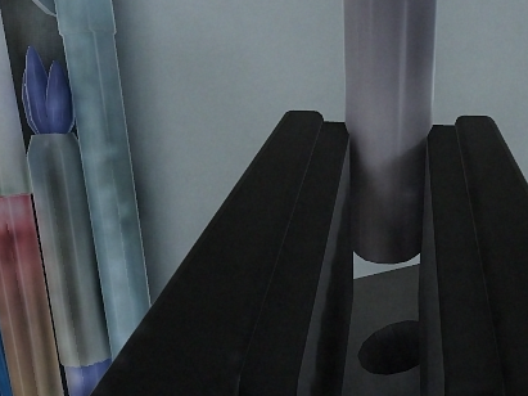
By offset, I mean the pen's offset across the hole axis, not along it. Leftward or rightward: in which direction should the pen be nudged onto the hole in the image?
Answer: Leftward

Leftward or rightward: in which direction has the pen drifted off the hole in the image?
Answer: Rightward

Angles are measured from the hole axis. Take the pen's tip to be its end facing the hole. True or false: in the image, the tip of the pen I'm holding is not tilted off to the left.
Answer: False
